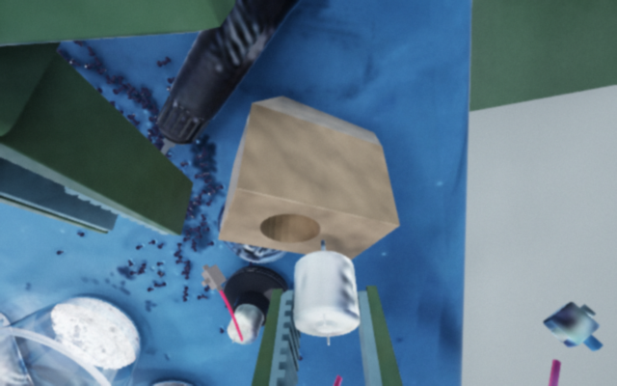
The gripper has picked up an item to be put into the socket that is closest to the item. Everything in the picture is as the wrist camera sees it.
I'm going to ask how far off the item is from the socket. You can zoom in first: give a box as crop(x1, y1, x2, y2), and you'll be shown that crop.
crop(190, 106, 470, 386)
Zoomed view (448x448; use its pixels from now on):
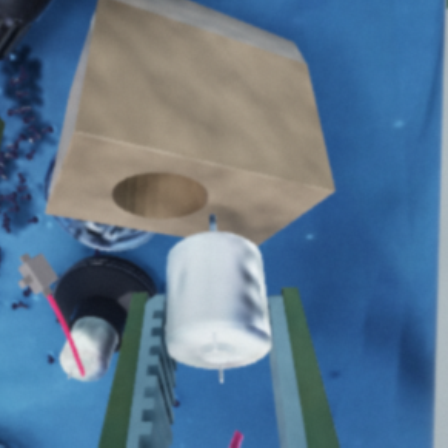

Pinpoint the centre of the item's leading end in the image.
[212, 215]

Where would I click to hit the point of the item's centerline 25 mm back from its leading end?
[215, 301]

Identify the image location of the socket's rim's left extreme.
[112, 197]

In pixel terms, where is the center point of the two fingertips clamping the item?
[217, 326]

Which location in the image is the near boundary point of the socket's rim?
[157, 172]

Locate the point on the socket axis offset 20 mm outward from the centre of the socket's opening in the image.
[157, 269]

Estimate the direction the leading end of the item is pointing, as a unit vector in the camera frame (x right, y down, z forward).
[0.01, -0.69, 0.73]

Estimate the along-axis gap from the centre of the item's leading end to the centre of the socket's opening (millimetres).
4

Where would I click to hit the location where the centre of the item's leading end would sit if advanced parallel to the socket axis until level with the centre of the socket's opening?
[212, 203]

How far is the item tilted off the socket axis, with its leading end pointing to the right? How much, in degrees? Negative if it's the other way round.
+1

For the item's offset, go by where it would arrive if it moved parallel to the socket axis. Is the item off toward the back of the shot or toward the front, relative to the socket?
Toward the back

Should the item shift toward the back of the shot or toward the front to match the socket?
Toward the front

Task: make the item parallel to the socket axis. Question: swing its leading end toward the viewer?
yes
